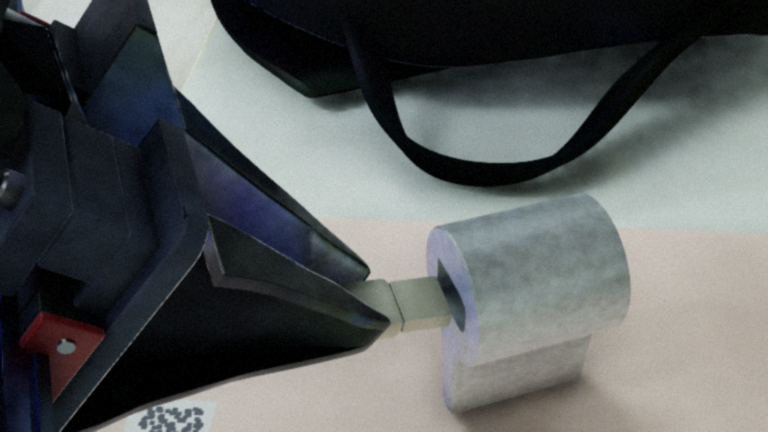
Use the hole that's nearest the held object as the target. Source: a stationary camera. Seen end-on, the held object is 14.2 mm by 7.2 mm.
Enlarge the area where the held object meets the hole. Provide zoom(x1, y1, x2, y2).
zoom(340, 220, 510, 390)
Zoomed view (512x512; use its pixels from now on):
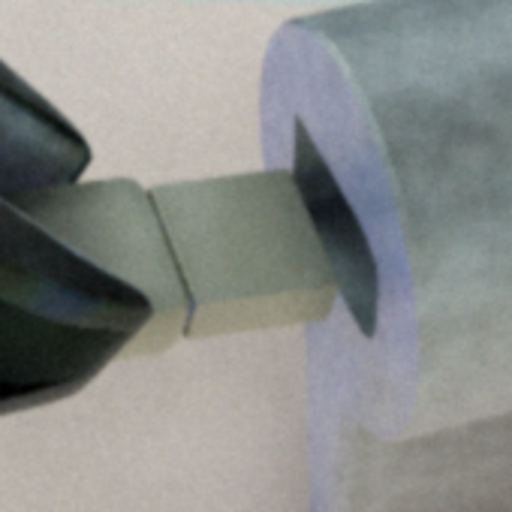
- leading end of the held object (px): [310, 242]
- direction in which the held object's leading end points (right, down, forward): [0.94, -0.10, 0.33]
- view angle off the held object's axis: 68°
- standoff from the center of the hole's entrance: 2 mm
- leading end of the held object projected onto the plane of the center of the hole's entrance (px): [338, 235]
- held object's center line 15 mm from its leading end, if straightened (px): [126, 288]
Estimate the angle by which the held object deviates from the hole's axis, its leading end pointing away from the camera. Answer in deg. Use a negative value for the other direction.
6
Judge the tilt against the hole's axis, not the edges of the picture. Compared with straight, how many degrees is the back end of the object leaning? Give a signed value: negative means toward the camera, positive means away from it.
-6°
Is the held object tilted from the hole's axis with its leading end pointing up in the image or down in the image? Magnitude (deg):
down, 6°
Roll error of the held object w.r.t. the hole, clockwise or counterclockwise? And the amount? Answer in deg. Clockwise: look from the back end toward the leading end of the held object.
clockwise, 8°
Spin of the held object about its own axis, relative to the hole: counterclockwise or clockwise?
clockwise
